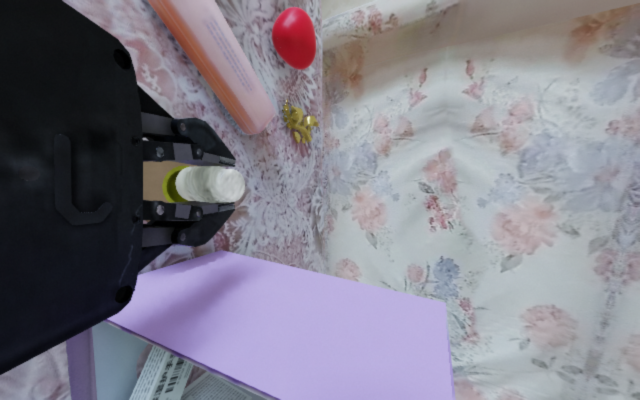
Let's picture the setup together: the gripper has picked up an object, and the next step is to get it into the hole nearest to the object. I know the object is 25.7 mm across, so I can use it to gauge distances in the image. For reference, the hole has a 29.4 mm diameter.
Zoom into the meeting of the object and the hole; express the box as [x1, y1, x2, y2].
[110, 90, 280, 260]
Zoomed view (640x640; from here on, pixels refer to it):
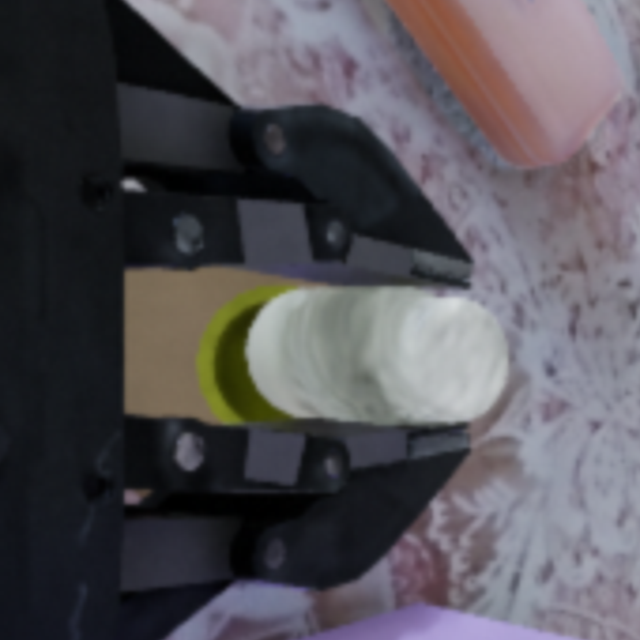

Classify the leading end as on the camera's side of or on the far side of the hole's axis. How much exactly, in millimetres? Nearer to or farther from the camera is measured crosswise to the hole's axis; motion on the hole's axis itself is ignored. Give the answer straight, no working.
9 mm to the camera's side

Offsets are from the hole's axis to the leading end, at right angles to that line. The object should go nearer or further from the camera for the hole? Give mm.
Further, 9 mm.

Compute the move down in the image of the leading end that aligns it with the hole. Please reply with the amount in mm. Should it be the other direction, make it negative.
3

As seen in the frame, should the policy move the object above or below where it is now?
Below

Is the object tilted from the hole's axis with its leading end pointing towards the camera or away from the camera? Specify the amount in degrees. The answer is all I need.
2° towards
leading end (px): [310, 353]
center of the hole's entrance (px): [285, 365]
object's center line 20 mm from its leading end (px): [375, 356]
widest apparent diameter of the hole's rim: 135 px
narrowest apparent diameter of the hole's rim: 131 px
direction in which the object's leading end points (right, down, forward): [-0.88, -0.06, 0.47]
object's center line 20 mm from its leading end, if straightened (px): [372, 357]
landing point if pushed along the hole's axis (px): [241, 348]
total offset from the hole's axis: 10 mm
